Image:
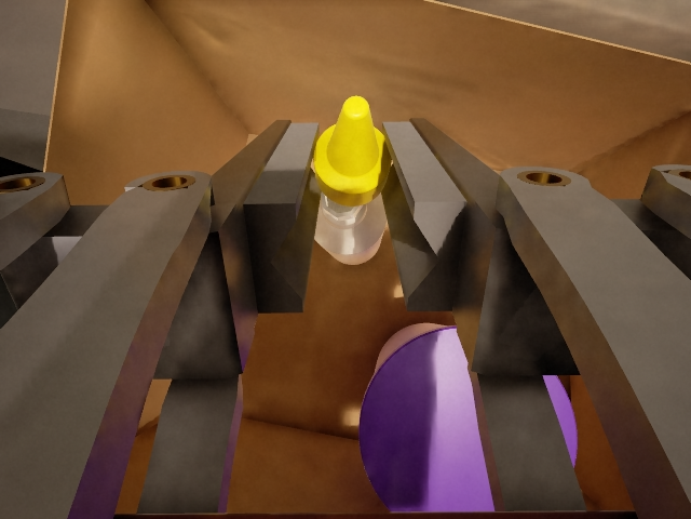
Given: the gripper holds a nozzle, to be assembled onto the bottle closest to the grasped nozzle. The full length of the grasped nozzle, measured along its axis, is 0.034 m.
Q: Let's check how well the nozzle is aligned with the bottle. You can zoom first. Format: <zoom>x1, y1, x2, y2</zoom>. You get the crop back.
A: <zoom>230, 120, 430, 320</zoom>
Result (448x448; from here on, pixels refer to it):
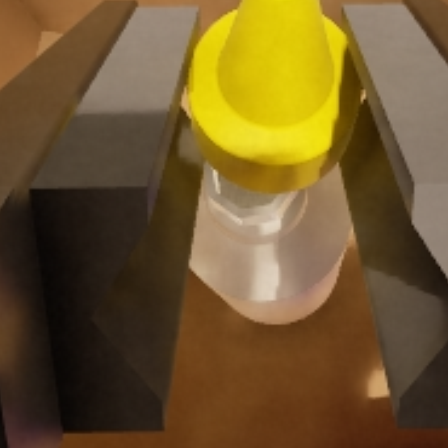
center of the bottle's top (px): x=250, y=171
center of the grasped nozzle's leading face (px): x=272, y=119
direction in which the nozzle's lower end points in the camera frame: [-0.01, 0.19, 0.98]
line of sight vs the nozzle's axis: 23°
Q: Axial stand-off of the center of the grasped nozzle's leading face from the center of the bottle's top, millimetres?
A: Hard to tell when looking along the axis: about 27 to 43 mm. A side view would help.
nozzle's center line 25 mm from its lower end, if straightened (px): x=261, y=50
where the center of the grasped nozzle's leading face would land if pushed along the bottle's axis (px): x=280, y=172
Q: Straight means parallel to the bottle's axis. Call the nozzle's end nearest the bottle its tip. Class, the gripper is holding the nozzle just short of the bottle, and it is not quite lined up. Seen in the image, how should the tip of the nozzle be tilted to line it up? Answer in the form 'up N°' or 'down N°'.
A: up 7°
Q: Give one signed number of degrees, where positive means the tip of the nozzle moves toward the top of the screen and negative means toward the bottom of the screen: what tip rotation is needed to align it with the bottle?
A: 7
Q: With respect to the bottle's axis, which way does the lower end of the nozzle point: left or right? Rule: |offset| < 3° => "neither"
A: left
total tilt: 8°
